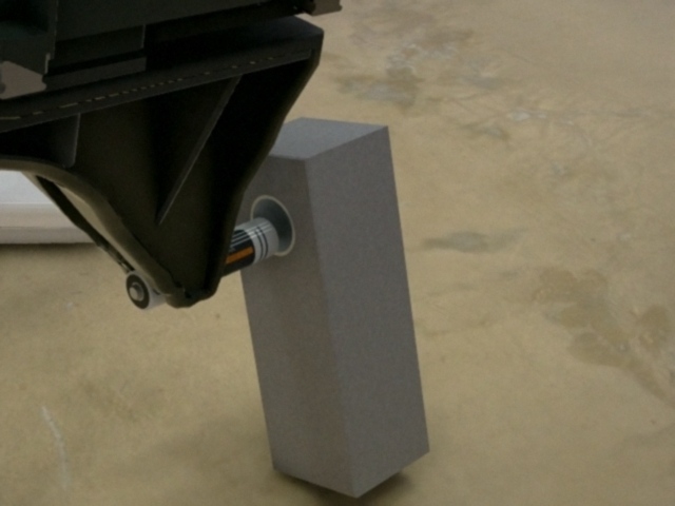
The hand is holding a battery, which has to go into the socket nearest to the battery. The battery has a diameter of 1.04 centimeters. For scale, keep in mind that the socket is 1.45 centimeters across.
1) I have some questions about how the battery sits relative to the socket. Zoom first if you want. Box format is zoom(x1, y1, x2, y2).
zoom(200, 190, 310, 300)
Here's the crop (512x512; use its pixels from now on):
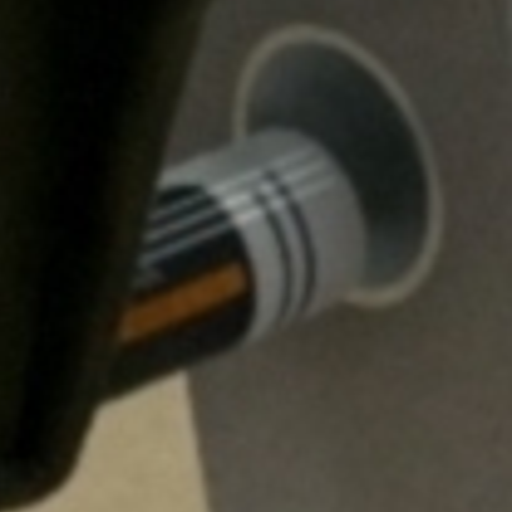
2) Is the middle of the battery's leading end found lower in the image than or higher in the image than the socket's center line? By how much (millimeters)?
lower, 1.8 mm
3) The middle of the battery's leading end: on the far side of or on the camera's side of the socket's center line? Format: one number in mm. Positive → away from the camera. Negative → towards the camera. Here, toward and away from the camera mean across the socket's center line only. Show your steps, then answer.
Leading end at [307, 213], socket at [336, 166]
Gap along the axis ≈ 1.4 mm
Pushed straight in, it lands at [325, 205]
Its miss has a component of 26.0 px away from the camera
Scale that way ≈ 11.28 px/mm
Offset = 26.0 / 11.28 = 2.3 mm
Answer: 2.3
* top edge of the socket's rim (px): [283, 45]
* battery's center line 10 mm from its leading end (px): [173, 271]
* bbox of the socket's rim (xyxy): [245, 41, 430, 290]
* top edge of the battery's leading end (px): [269, 127]
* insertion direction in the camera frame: [0.69, -0.32, 0.65]
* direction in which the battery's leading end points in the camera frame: [0.69, -0.32, 0.64]
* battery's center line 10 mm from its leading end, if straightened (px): [174, 271]
